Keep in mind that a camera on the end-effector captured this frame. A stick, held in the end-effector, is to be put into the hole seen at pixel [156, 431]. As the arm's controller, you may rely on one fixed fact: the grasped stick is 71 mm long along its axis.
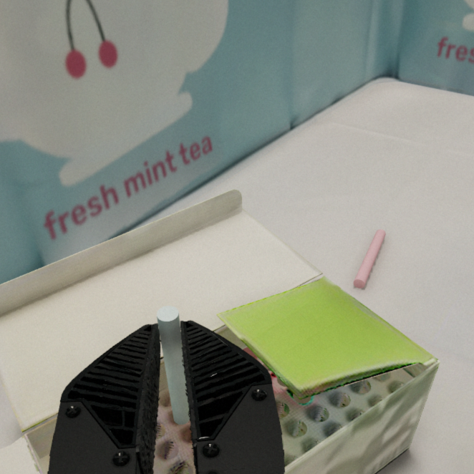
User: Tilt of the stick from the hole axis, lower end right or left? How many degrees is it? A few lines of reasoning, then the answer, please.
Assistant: Lower end at (181, 418)
50 mm back along its center line: (172, 348)
If it were straight, that would be at (169, 348)
The difference has a component of 3.2 px right
At about 2.43 px/mm, that's 3.2 / 2.43 = 1.3 mm
Its rear end leans asin(1.3 / 50) = 1° that way, so its lower end points left
So: left, 1 degree

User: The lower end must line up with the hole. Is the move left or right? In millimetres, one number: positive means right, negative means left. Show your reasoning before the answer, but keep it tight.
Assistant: Lower end at (181, 418), hole at (156, 431)
Gap along the axis ≈ 0.6 mm
Pushed straight in, it lands at (181, 418)
Its miss has a component of 27.6 px right
Scale that way ≈ 2.12 px/mm
Offset = 27.6 / 2.12 = 13.0 mm
So: -13.0

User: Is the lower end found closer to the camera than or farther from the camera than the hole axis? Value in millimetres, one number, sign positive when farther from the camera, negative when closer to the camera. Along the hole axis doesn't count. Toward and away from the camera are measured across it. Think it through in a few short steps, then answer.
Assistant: Lower end at (181, 418), hole at (156, 431)
Gap along the axis ≈ 0.6 mm
Pushed straight in, it lands at (181, 418)
Its miss has a component of 5.8 px farther from the camera
Scale that way ≈ 1.79 px/mm
Offset = 5.8 / 1.79 = 3.2 mm
So: +3.2

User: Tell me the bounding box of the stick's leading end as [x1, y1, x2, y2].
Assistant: [173, 411, 190, 425]

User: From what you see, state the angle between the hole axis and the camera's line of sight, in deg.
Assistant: 34 degrees

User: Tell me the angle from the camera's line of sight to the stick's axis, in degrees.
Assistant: 34 degrees

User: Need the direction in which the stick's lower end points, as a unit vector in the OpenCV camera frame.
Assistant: [0.05, 0.75, 0.66]
